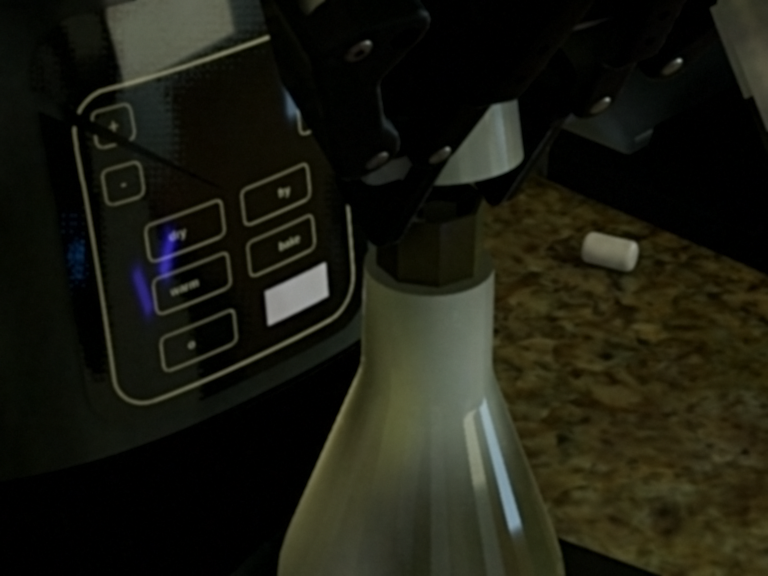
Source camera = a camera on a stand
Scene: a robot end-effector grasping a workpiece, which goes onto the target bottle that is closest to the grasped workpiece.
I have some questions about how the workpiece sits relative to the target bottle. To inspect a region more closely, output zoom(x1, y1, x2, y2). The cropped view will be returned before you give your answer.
zoom(400, 40, 690, 330)
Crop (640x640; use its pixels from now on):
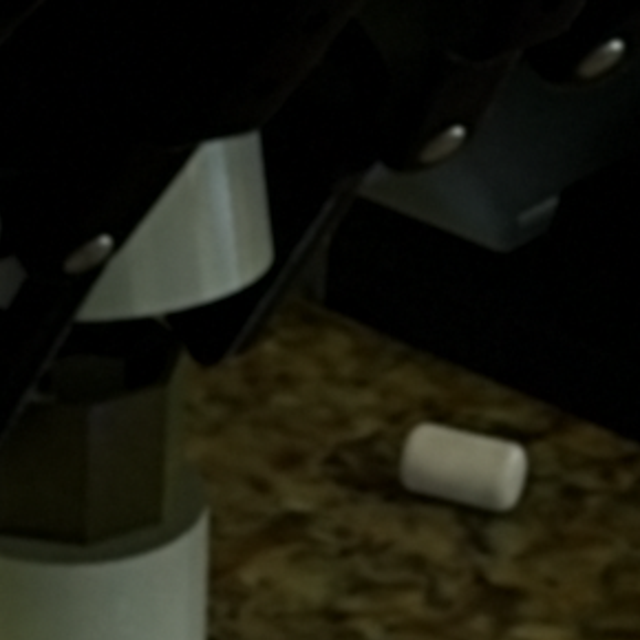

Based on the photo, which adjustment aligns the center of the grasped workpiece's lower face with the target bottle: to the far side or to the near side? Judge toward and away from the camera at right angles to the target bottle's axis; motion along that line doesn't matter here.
far side

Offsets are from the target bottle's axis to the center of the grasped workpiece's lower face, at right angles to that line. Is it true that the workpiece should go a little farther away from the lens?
Yes

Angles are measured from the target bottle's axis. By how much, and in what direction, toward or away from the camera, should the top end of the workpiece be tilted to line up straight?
8° toward the camera

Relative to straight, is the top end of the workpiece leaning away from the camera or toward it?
It leans 8 degrees away from the camera.

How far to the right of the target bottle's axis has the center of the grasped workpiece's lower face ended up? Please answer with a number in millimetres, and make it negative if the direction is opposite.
5.3

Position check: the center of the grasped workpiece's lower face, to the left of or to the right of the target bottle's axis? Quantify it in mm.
5.3 mm right

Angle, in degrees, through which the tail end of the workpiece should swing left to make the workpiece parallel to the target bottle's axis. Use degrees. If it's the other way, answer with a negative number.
-8

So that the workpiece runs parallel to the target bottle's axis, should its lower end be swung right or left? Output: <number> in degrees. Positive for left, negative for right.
8
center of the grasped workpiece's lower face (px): (122, 268)
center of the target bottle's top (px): (68, 350)
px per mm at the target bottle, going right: 9.5
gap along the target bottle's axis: 12.3 mm
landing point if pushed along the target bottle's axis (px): (119, 373)
